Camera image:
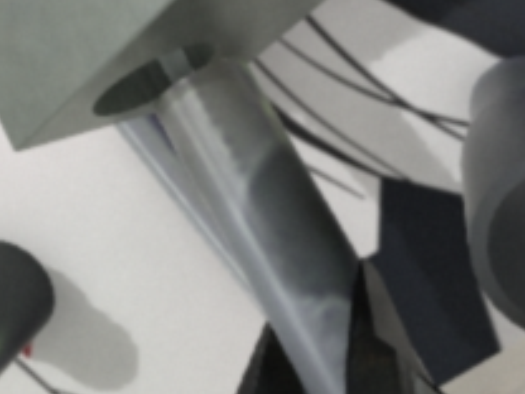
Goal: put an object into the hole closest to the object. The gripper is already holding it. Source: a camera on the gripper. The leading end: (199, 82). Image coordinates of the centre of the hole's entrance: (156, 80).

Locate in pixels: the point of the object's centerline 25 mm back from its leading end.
(246, 166)

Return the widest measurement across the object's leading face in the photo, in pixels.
103

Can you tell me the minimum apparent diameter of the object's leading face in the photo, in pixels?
23

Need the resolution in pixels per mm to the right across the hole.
4.5

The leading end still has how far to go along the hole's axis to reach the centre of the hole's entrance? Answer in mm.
1.3 mm

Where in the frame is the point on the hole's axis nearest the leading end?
(159, 85)

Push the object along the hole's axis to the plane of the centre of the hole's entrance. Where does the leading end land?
(196, 78)

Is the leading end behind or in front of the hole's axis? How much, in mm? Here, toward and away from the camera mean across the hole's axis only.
17.1 mm behind

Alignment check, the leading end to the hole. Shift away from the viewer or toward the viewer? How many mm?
17.1 mm toward

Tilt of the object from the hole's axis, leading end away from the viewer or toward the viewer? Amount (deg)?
1° toward

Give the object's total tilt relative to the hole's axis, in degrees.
1
